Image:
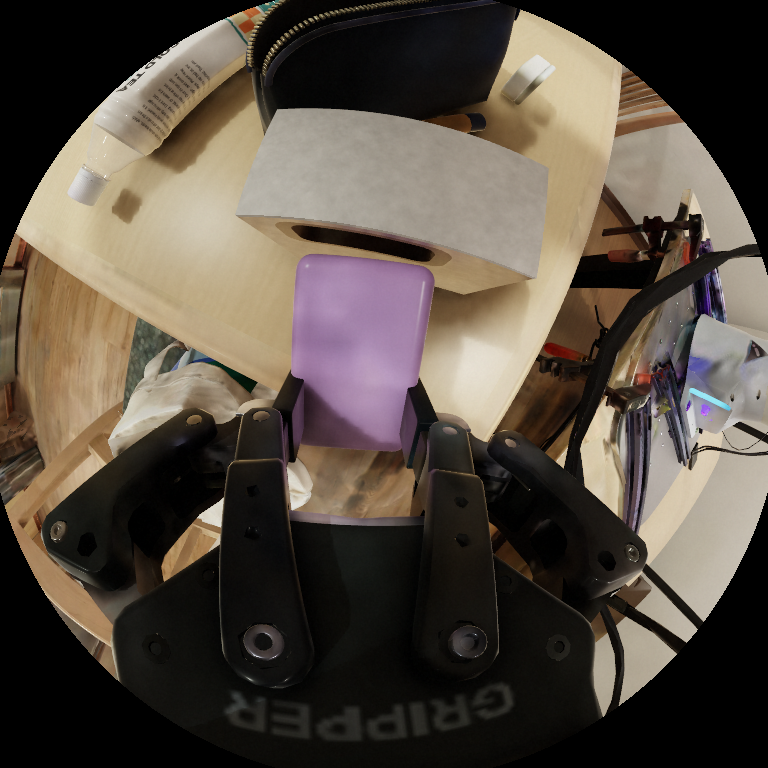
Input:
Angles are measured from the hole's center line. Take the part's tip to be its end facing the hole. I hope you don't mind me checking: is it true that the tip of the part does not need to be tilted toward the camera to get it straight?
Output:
Yes

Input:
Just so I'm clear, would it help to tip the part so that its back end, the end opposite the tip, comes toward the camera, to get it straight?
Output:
Yes

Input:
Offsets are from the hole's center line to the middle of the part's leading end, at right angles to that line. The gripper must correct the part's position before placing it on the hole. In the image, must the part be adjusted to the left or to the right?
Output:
To the left

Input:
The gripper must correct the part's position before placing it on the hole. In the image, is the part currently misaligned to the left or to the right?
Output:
To the right

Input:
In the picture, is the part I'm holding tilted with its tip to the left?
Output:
Yes

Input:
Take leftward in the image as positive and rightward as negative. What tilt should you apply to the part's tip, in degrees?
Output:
-6°

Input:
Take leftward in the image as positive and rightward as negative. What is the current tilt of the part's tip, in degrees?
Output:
6°
